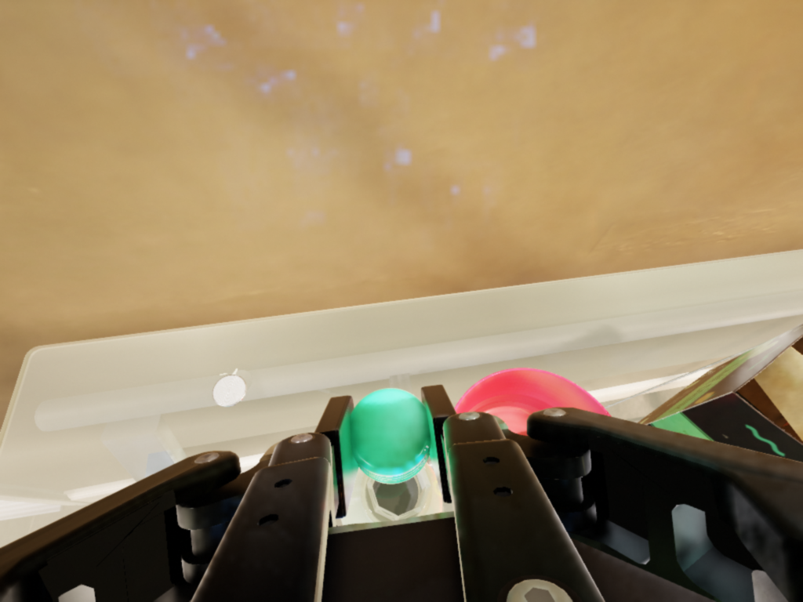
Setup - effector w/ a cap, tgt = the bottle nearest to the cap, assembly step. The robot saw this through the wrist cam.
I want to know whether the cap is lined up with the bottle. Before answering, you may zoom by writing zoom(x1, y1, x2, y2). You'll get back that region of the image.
zoom(280, 340, 500, 560)
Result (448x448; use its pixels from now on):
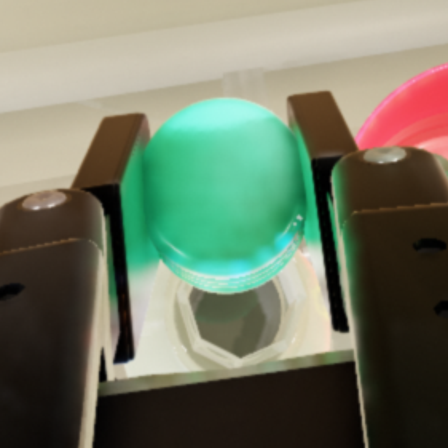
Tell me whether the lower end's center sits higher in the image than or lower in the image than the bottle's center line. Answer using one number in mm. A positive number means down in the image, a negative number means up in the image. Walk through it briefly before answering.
Lower end at (227, 207), bottle at (242, 294)
Gap along the axis ≈ 3.1 mm
Pushed straight on, it lands at (227, 211)
Its miss has a component of 82.9 px up in the image
Scale that way ≈ 6.61 px/mm
Offset = 82.9 / 6.61 = 12.5 mm
Answer: -12.5
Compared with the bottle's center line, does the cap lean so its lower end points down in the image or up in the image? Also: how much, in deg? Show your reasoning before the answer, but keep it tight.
Lower end at (227, 207)
10 mm back along its center line: (224, 191)
If it were straight, that would be at (230, 194)
The difference has a component of 3.4 px up in the image
At about 6.79 px/mm, that's 3.4 / 6.79 = 0.5 mm
Its rear end leans asin(0.5 / 10) = 3° that way, so its lower end points down in the image
Answer: 3 degrees down
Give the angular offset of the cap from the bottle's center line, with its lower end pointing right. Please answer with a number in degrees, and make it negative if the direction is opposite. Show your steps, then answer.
Lower end at (227, 207)
10 mm back along its center line: (224, 191)
If it were straight, that would be at (230, 194)
The difference has a component of 5.8 px left
At about 6.54 px/mm, that's 5.8 / 6.54 = 0.9 mm
Its rear end leans asin(0.9 / 10) = 5° that way, so its lower end points right
Answer: +5
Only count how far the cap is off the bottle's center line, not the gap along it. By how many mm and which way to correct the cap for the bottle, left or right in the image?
2.6 mm right
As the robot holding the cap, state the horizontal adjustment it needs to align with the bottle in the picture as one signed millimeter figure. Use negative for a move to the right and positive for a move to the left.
-2.6 mm
